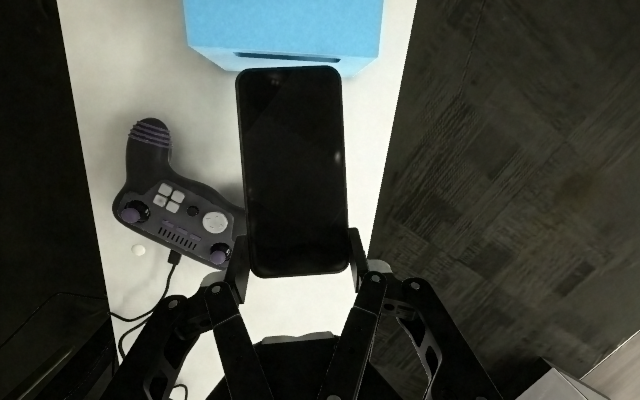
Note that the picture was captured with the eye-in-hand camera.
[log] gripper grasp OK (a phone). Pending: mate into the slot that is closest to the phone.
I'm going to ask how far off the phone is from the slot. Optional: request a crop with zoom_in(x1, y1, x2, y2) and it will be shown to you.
zoom_in(110, 0, 470, 360)
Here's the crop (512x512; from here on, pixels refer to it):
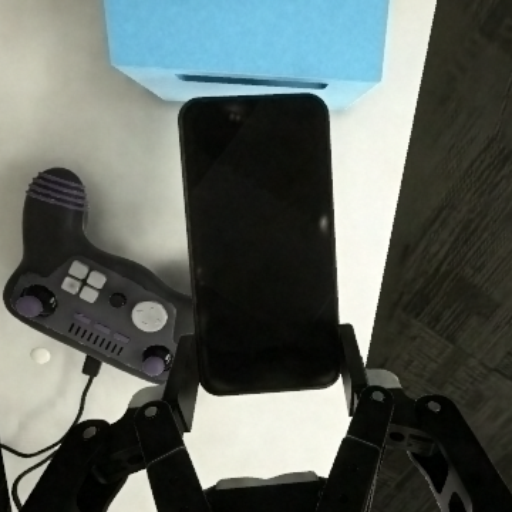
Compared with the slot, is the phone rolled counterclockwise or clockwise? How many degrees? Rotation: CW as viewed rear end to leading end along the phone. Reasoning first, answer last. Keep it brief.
Across its leading end, its midline runs from (189, 101) to (316, 95)
Matched to the slot, that would run from (188, 99) to (316, 97)
So it's rolled about 2° counterclockwise
So: counterclockwise, 2°
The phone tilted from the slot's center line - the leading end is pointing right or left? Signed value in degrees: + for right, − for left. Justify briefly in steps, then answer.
Leading end at (253, 98)
50 mm back along its center line: (260, 210)
If it were straight, that would be at (253, 210)
The difference has a component of 6.7 px right
At about 2.1 px/mm, that's 6.7 / 2.1 = 3.2 mm
Its rear end leans asin(3.2 / 50) = 4° that way, so its leading end points left
So: -4
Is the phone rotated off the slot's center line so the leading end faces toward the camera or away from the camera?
away
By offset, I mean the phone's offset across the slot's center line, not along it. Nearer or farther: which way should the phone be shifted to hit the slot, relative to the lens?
Farther
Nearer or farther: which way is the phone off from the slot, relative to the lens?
Nearer
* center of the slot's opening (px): (253, 82)
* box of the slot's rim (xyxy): [173, 73, 328, 89]
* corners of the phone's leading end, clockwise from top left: (186, 96), (317, 90), (315, 100), (192, 105)
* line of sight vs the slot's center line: 78°
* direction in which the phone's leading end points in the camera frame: [-0.06, -1.00, -0.08]
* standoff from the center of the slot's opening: 9.0 mm
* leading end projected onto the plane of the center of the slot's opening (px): (253, 75)
